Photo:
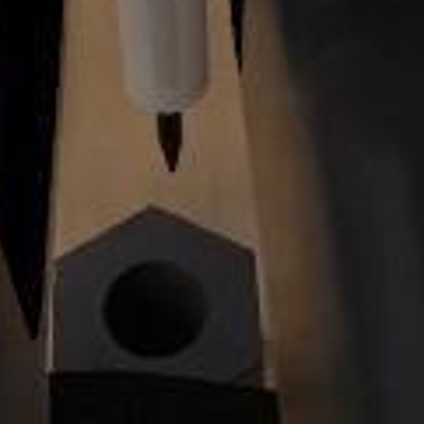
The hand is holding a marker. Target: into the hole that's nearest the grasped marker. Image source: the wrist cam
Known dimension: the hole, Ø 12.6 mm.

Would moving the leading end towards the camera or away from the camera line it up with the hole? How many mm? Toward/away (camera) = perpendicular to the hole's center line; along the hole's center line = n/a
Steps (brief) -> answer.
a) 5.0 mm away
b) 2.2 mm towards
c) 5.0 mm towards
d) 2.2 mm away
Leading end at [172, 170], hole at [155, 308]
Gap along the axis ≈ 32.7 mm
Pushed straight in, it lands at [187, 321]
Its miss has a component of 17.0 px towards the camera
Scale that way ≈ 7.87 px/mm
Offset = 17.0 / 7.87 = 2.2 mm
=> d

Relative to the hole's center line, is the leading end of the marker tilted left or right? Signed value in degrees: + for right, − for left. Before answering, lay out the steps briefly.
Leading end at [172, 170]
20 mm back along its center line: [165, 52]
If it were straight, that would be at [160, 53]
The difference has a component of 4.2 px right
At about 10.55 px/mm, that's 4.2 / 10.55 = 0.4 mm
Its rear end leans asin(0.4 / 20) = 1° that way, so its leading end points left
=> -1

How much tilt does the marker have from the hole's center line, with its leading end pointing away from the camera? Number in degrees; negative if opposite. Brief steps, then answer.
If it were straight, the marker would be seen about 33° from end-on
It's seen about 33° from end-on
Its rear end leans 33 - 33 = 0°
=> 0

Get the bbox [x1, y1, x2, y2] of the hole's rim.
[102, 260, 207, 358]

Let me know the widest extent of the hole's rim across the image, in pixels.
105

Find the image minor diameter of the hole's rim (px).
97

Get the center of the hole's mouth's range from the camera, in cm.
18.8 cm

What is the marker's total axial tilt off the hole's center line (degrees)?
1
